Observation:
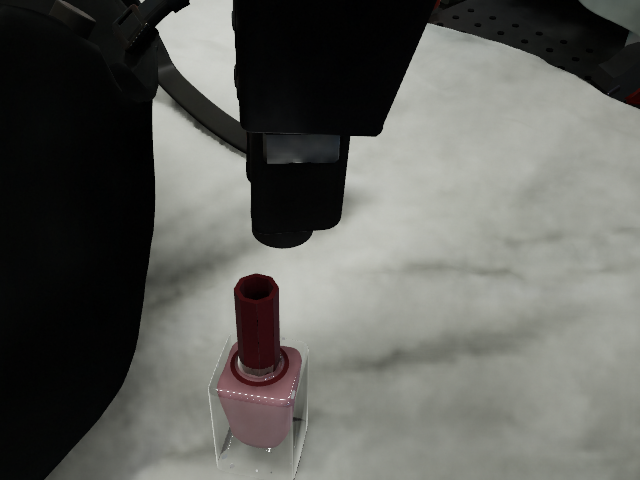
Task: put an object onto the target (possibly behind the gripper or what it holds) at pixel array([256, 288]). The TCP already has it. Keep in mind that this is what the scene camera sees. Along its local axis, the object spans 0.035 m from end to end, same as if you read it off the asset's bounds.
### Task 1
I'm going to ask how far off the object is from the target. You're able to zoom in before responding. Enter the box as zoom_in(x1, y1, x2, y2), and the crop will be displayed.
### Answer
zoom_in(180, 170, 340, 330)
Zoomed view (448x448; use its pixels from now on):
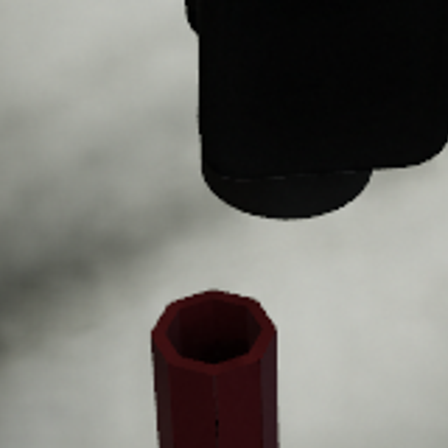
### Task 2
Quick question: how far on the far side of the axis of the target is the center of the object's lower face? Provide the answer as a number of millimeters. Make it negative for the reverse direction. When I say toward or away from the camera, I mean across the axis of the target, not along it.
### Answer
4.4
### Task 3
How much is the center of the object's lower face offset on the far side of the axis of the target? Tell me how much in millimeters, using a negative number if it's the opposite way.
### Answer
4.4
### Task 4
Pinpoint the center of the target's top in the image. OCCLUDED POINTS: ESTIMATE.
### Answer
(213, 330)
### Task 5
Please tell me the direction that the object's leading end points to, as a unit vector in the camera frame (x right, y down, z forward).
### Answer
[-0.04, 0.76, 0.65]
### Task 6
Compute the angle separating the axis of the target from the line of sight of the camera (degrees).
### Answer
47°
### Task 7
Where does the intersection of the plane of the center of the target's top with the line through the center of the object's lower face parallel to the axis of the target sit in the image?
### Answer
(288, 299)
